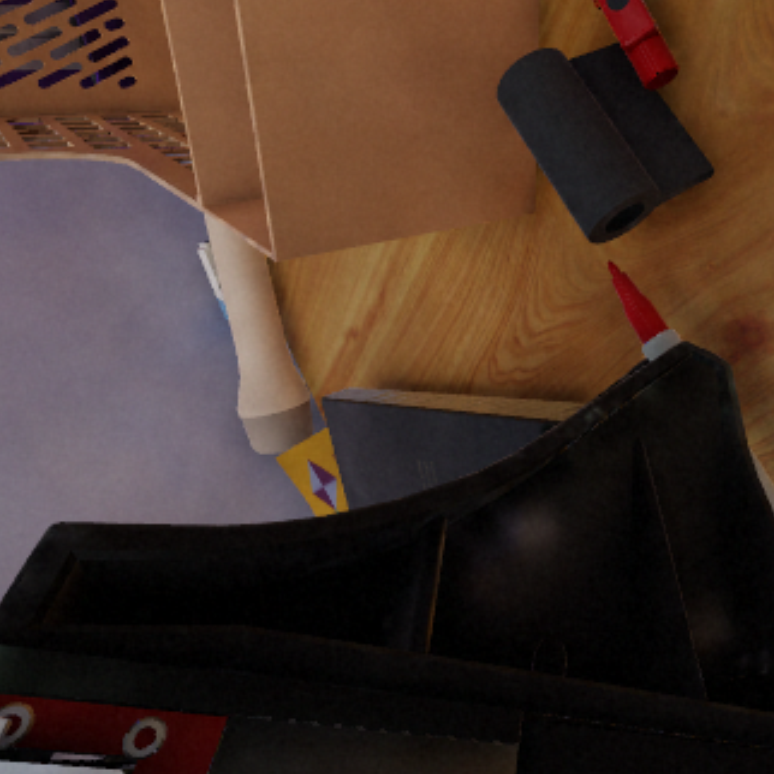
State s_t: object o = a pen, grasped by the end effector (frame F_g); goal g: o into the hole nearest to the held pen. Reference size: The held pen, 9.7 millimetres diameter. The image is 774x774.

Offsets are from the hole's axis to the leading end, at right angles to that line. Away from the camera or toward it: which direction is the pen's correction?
Toward the camera.
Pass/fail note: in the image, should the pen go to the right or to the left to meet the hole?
To the right
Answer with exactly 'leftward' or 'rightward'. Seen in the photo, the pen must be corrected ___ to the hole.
rightward
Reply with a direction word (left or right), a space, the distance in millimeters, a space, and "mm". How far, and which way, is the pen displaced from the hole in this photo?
left 9.7 mm
